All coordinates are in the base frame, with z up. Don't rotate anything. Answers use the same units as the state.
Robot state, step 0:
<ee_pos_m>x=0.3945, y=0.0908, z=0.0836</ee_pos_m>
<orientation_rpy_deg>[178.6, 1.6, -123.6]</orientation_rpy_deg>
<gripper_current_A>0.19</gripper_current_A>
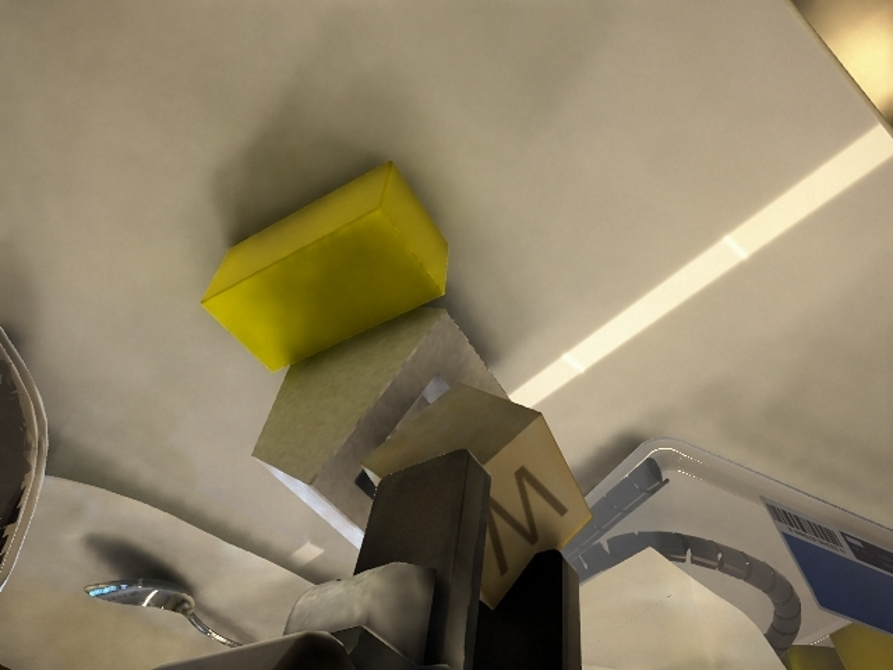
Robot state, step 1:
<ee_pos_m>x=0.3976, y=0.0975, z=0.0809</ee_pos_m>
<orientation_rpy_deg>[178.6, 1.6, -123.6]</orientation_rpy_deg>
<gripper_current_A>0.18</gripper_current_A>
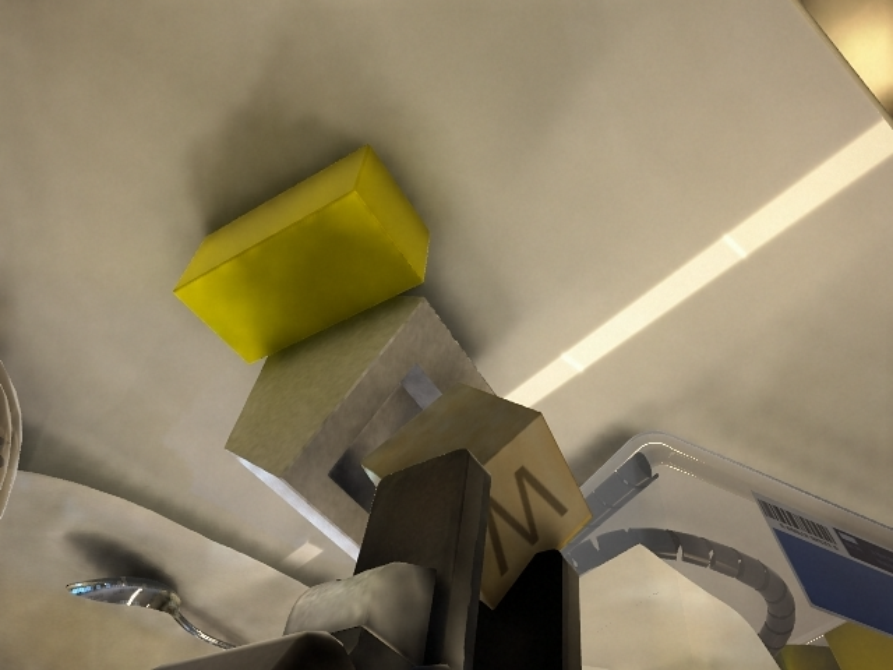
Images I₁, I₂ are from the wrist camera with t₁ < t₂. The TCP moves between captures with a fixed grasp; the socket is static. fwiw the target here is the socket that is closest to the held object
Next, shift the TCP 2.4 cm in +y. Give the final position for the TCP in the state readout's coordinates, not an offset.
x=0.3976, y=0.1215, z=0.0809
